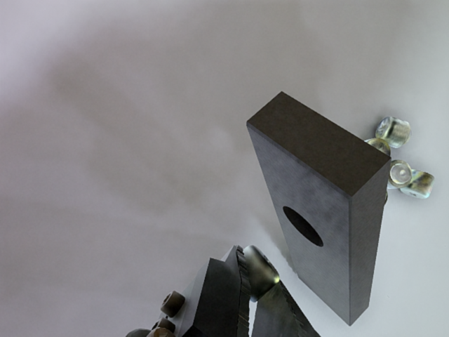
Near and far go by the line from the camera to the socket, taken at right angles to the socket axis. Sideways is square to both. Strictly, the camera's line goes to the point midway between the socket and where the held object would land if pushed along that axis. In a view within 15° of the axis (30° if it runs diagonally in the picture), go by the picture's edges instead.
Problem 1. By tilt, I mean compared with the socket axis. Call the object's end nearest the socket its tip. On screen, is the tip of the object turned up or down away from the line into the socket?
down
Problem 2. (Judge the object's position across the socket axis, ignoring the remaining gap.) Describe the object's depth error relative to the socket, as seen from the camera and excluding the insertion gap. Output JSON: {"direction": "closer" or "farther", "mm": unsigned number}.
{"direction": "farther", "mm": 3}
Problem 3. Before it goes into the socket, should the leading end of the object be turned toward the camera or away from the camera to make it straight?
away
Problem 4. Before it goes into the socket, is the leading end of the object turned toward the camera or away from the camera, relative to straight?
toward
